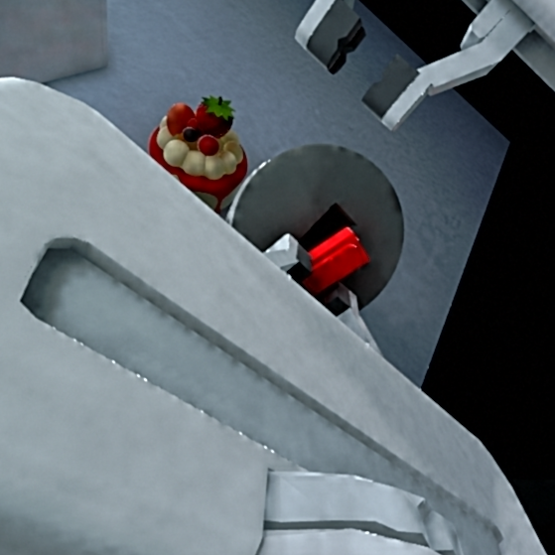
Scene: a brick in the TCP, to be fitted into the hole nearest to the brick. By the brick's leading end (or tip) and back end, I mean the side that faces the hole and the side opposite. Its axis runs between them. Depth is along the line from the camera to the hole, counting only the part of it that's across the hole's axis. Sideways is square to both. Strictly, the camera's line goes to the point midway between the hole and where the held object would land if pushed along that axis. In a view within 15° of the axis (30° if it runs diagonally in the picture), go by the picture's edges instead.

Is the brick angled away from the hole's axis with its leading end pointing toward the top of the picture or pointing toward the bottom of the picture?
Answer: Up
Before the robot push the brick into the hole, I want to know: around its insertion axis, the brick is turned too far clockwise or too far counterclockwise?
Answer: Too far clockwise
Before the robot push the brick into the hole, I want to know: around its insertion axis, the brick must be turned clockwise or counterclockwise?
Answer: Counterclockwise
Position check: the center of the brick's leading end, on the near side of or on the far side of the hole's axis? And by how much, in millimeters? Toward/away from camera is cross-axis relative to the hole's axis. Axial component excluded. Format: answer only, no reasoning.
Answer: 4.4 mm to the far side
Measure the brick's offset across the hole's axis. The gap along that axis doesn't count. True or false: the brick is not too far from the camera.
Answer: False
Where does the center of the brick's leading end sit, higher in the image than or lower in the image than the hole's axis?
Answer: Lower
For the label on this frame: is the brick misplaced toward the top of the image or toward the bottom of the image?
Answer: Bottom
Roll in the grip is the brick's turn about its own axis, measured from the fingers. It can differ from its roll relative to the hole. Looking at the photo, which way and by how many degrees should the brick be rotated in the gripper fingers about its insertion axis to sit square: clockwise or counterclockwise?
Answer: counterclockwise, 12°
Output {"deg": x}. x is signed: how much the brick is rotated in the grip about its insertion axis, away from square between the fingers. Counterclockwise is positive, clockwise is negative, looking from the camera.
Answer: {"deg": -12}
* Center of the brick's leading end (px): [328, 258]
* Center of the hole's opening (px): [324, 237]
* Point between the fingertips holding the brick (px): [310, 272]
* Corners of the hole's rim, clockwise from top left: [335, 201], [357, 225], [313, 273], [289, 250]
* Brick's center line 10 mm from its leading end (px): [332, 266]
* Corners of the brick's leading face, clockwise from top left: [291, 264], [347, 226], [363, 252], [309, 288]
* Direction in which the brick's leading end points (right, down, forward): [-0.23, -0.34, 0.91]
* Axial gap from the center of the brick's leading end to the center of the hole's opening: 5.8 mm
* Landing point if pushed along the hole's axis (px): [324, 256]
